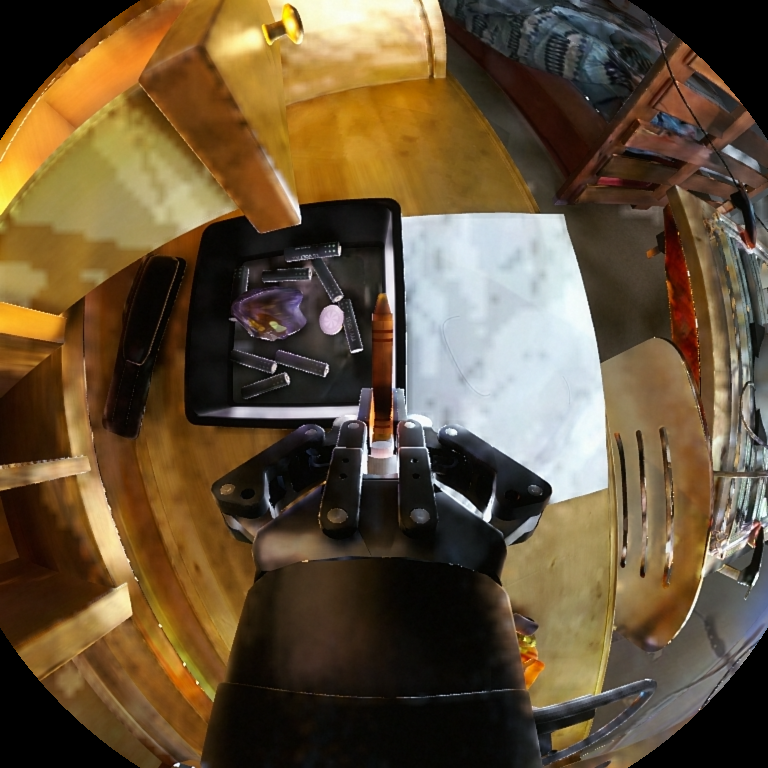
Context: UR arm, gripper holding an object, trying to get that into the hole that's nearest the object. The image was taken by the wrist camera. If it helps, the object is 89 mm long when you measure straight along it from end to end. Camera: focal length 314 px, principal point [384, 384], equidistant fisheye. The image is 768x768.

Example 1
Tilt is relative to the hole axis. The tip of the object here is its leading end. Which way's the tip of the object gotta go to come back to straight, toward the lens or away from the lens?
Away
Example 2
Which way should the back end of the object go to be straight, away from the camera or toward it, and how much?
Toward the camera, 6 degrees.
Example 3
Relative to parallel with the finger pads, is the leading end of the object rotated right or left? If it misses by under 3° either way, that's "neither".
neither
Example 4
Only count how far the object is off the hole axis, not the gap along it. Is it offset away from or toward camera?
Away
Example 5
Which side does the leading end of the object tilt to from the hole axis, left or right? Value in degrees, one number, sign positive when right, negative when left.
-1
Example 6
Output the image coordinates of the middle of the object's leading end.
[382, 438]
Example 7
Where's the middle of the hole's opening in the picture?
[381, 444]
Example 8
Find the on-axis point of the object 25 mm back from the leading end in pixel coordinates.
[382, 402]
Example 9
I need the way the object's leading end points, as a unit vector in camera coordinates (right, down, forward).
[0.00, 0.93, 0.37]
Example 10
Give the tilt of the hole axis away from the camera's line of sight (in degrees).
51
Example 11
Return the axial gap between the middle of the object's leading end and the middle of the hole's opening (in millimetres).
2
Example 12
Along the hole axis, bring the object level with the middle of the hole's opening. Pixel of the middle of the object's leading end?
[382, 441]
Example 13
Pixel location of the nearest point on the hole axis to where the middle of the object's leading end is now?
[381, 441]
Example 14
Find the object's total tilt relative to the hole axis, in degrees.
6
